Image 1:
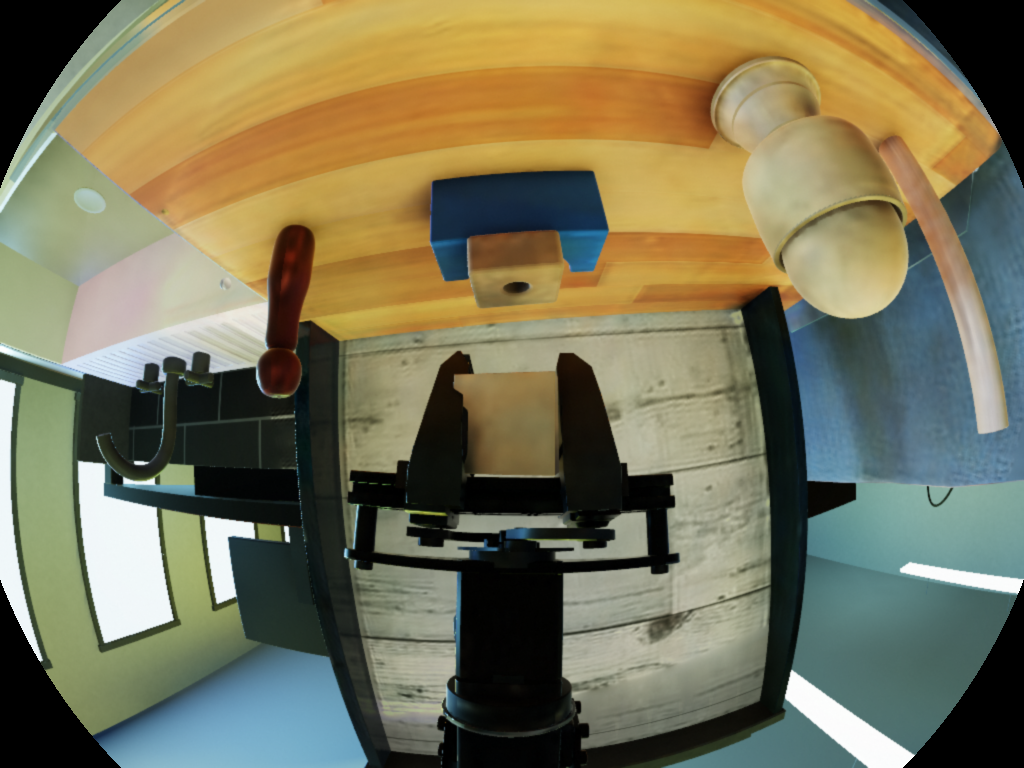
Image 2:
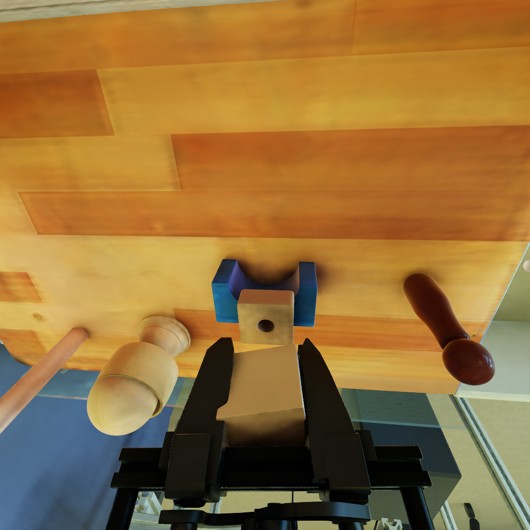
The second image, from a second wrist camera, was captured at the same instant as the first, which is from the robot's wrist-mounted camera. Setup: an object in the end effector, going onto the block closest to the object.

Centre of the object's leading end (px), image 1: (513, 381)
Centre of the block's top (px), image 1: (517, 289)
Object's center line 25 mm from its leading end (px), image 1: (512, 460)
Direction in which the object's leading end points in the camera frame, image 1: [0.01, -0.99, 0.17]
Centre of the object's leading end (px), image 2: (267, 372)
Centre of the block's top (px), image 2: (265, 326)
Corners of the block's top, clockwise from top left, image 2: (236, 303), (294, 305), (293, 347), (240, 344)
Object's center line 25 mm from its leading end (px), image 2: (267, 428)
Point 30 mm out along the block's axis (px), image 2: (258, 372)
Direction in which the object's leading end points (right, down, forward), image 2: [0.01, -0.47, 0.88]
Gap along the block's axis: 31 mm
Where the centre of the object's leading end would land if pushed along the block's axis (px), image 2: (273, 324)
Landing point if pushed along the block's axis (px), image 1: (505, 292)
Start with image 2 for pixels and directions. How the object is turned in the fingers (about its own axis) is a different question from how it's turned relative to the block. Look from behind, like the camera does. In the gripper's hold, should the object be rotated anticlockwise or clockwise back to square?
It should be rotated clockwise by 11 degrees.
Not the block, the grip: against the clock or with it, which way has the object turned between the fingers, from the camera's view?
against
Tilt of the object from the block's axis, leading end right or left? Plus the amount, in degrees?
Left, 5°
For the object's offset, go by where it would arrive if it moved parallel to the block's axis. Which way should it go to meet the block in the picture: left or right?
Left
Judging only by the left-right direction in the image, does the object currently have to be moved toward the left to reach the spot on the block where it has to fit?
Yes
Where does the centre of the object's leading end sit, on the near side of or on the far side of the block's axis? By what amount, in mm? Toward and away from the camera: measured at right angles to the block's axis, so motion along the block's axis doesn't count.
Near side, 2 mm
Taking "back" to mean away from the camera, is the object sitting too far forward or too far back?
too far forward
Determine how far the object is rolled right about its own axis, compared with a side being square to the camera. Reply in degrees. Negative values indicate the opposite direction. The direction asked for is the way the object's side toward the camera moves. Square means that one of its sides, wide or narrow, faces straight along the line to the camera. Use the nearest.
-12
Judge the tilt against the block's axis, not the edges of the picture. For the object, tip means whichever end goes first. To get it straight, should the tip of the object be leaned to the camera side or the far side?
Lean it 3° to the camera side.
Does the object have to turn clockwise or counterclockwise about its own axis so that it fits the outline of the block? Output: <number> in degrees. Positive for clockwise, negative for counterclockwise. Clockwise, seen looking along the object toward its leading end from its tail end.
10
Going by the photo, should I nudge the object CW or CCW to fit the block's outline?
Nudge it 10° CW.
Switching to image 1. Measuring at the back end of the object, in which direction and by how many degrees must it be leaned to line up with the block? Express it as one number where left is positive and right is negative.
-5°
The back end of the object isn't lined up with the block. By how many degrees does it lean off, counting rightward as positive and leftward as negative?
-5°
